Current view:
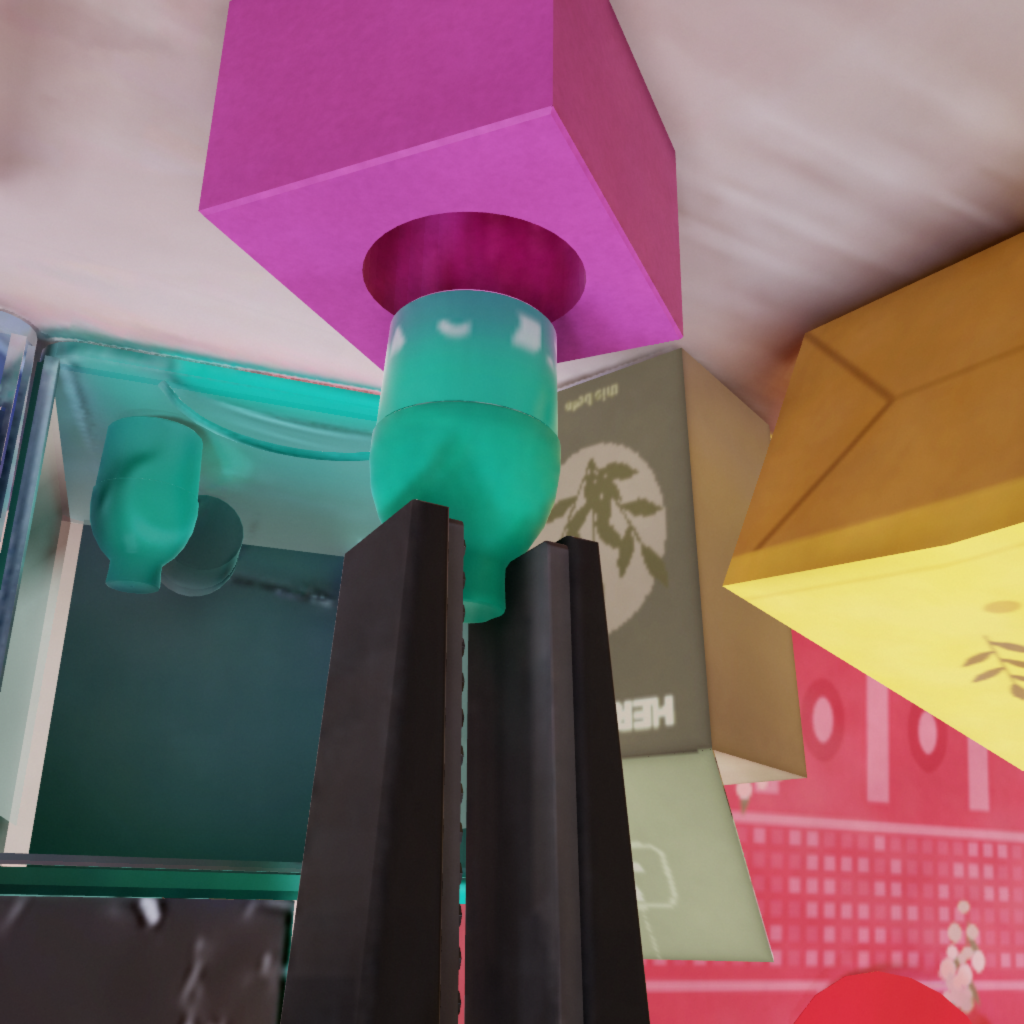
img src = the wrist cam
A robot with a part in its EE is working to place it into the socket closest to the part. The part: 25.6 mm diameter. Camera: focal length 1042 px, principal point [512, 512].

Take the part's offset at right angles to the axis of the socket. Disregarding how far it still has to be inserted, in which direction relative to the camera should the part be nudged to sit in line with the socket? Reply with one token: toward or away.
toward
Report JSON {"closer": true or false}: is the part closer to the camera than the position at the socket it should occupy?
{"closer": false}
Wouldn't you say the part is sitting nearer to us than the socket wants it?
No
